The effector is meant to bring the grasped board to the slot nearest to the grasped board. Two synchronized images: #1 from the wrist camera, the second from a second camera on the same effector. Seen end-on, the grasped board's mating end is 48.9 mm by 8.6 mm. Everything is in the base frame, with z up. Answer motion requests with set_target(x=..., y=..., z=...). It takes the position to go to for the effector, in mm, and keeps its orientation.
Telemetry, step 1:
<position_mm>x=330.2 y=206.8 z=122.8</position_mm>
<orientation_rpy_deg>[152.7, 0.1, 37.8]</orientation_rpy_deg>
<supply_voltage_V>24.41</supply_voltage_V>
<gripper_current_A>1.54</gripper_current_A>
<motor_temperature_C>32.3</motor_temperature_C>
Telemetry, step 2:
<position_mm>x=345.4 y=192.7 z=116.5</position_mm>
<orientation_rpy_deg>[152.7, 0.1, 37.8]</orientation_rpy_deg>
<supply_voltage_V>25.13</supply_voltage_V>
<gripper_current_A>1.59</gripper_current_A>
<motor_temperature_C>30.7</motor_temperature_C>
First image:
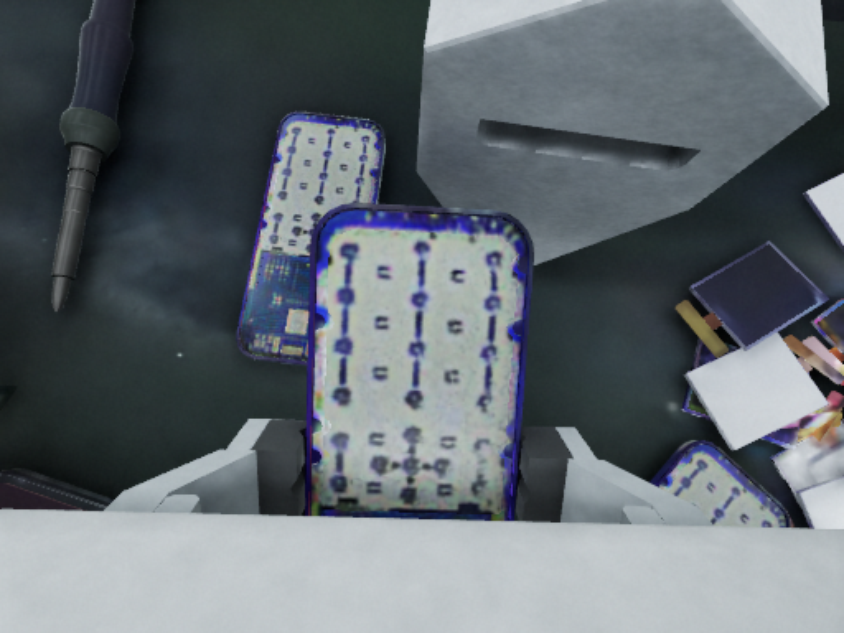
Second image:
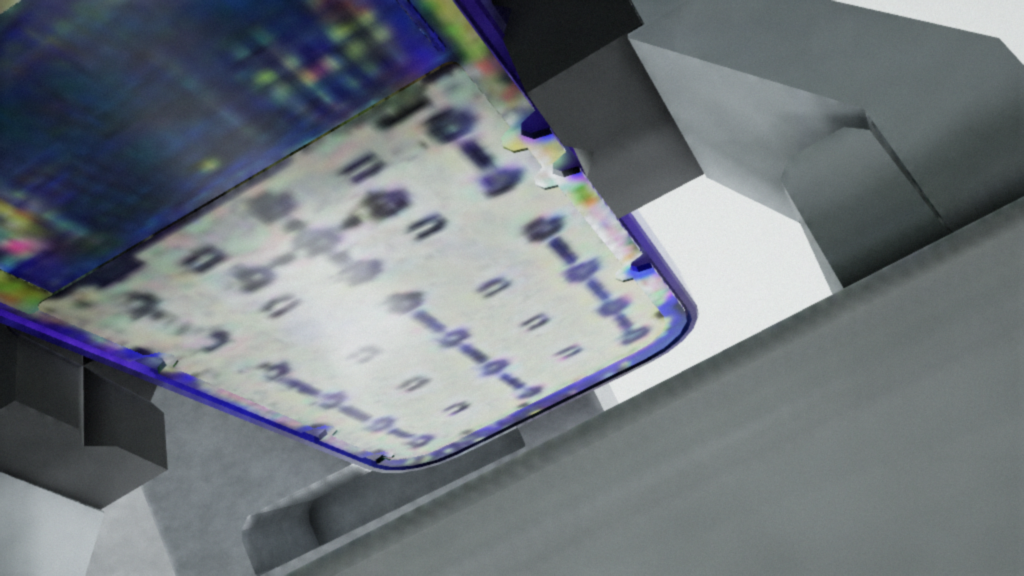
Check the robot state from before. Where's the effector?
x=345.4 y=192.7 z=116.5
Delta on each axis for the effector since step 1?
x=15.2 y=-14.1 z=-6.3
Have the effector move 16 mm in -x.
set_target(x=329.4, y=192.7, z=116.5)
